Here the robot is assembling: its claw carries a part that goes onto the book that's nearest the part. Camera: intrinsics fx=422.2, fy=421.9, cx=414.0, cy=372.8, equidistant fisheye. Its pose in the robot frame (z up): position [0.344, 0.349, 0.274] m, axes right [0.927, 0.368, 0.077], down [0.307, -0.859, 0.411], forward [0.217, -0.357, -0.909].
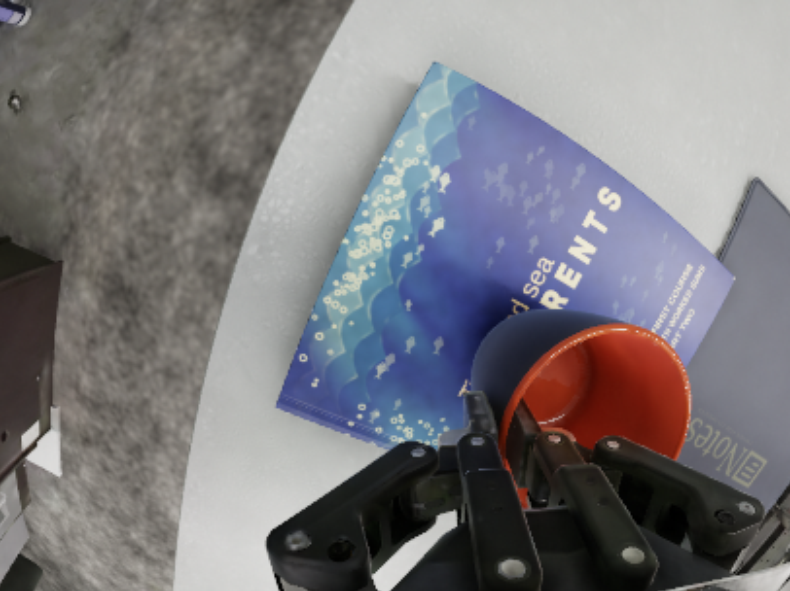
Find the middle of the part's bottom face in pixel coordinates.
(531, 372)

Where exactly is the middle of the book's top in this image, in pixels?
(537, 333)

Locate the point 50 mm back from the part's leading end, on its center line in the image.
(568, 405)

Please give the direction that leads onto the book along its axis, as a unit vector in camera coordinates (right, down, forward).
[-0.08, -0.41, 0.91]

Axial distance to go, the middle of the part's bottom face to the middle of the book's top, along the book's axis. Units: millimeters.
9.9 mm

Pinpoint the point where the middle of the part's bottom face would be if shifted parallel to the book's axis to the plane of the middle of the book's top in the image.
(526, 365)

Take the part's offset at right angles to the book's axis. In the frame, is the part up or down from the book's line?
It's down from the line in the frame.

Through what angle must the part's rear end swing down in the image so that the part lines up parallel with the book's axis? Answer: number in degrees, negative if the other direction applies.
7.0

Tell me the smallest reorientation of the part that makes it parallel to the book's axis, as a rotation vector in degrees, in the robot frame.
[7, 2, 0]

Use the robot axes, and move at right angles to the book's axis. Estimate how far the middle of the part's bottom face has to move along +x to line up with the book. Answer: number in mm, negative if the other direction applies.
-3.3

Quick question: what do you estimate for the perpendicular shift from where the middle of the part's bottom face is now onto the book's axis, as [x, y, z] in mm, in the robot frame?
[-3.3, 20.1, 0.0]

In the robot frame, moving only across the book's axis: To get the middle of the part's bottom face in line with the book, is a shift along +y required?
Yes

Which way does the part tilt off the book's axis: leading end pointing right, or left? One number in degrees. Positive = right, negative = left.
-0.8
